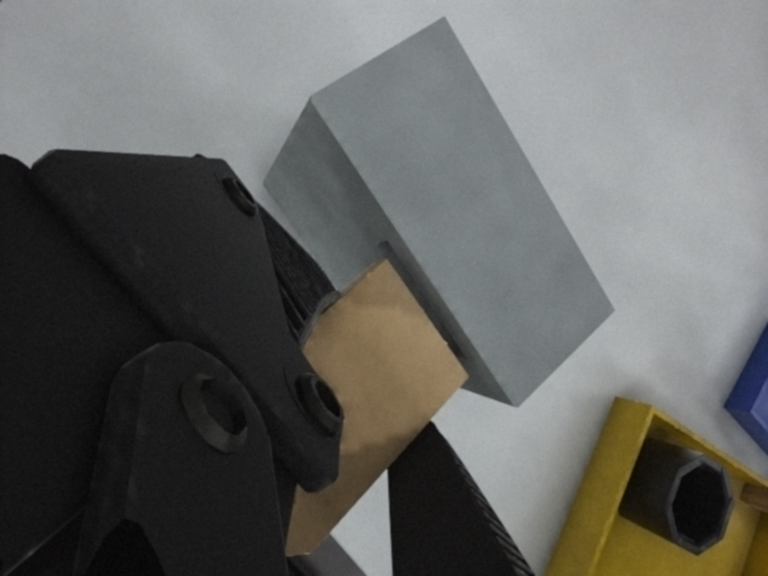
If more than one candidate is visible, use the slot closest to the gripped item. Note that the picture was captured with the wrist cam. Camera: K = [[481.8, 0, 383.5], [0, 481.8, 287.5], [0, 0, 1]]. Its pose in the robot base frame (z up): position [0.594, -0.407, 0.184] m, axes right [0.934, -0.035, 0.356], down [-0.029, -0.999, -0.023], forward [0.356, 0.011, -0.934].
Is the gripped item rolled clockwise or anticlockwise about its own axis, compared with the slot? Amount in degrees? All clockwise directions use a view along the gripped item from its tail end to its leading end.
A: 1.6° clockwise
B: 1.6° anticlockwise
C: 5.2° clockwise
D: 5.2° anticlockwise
A

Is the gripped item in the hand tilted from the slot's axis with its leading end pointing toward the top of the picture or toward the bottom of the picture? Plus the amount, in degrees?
up, 3.7°

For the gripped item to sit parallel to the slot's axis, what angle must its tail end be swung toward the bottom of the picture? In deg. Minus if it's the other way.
-3.7

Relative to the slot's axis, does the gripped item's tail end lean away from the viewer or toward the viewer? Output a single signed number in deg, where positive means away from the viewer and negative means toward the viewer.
-6.6

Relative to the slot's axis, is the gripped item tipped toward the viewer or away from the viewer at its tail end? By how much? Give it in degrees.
toward, 6.6°

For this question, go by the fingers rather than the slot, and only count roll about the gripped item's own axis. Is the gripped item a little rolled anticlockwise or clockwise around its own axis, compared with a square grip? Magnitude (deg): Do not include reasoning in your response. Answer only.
anticlockwise, 0.1°

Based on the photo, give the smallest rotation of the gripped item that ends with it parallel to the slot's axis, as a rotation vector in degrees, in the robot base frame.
[4, -6, -2]

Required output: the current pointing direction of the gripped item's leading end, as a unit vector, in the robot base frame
[0.80, 0.59, -0.13]

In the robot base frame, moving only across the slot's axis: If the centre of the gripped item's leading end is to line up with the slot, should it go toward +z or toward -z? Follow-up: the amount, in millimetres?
-z, 7.4 mm

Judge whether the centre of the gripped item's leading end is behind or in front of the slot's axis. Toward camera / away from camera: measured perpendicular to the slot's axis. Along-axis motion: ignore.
in front

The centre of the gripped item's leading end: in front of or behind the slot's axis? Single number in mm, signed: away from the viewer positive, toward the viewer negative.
-6.7
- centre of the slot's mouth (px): [422, 301]
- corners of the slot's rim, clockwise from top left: [376, 243], [387, 240], [467, 359], [453, 356]
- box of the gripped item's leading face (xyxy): [375, 257, 470, 376]
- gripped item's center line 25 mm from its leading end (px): [349, 391]
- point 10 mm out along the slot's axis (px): [393, 325]
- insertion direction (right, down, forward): [0.75, -0.59, 0.30]
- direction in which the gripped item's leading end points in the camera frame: [0.68, -0.61, 0.41]
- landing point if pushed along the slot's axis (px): [438, 306]
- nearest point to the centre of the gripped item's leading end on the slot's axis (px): [407, 313]
